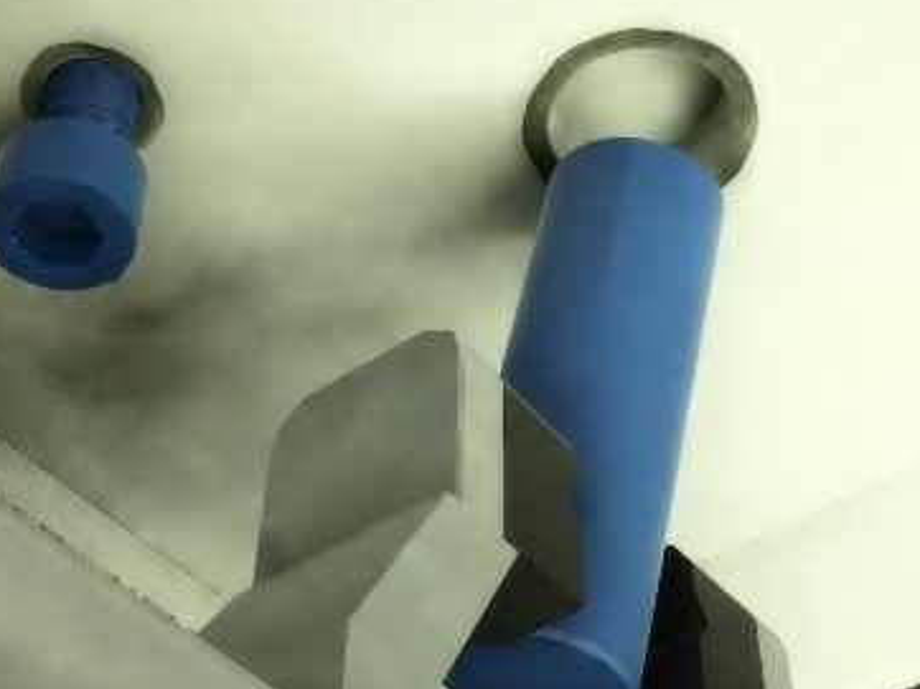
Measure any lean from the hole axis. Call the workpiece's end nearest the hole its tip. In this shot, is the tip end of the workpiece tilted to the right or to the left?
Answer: It's tilted to the right.

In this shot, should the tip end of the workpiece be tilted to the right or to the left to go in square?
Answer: It should be tilted to the left.

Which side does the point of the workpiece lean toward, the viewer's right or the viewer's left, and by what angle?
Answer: The viewer's right, 13°

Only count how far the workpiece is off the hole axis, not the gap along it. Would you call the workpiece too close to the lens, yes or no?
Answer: No

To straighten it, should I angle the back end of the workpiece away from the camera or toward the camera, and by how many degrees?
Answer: Toward the camera, 8 degrees

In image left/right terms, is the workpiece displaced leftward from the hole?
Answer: Yes

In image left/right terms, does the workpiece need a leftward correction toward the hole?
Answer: No
